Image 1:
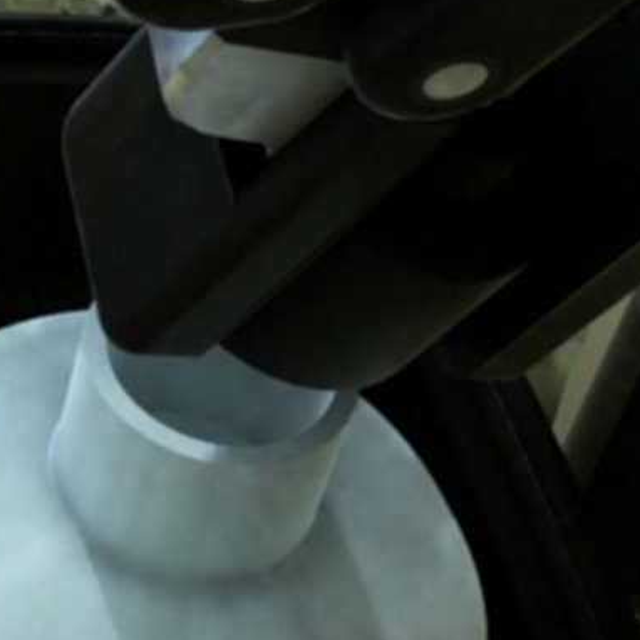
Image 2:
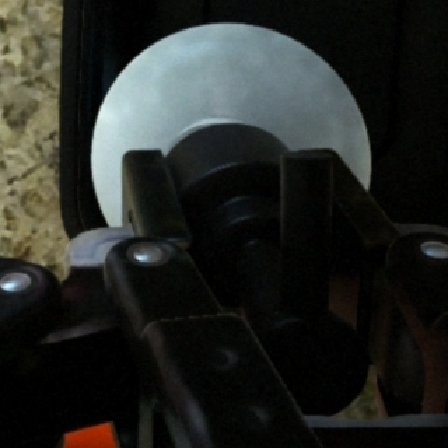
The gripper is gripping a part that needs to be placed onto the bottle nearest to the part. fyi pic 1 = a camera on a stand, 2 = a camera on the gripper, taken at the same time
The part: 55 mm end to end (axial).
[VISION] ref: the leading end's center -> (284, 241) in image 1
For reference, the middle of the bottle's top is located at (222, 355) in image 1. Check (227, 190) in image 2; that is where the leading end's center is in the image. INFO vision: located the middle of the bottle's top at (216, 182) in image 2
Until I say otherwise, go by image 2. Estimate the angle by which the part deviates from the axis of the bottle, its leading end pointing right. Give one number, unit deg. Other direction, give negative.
-14
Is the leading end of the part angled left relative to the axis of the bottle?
yes
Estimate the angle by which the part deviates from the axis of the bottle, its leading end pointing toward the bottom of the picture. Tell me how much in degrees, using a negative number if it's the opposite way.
-17
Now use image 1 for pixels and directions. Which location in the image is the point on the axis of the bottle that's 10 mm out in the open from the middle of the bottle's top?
(247, 272)
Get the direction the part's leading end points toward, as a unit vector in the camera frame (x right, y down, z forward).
[-0.47, 0.51, 0.72]
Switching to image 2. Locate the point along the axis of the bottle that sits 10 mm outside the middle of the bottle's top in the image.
(213, 189)
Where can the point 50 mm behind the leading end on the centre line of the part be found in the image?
(298, 350)
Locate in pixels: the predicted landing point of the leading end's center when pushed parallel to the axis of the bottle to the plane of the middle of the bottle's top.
(230, 180)
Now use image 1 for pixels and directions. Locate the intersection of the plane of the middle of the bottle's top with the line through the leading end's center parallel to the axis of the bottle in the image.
(250, 348)
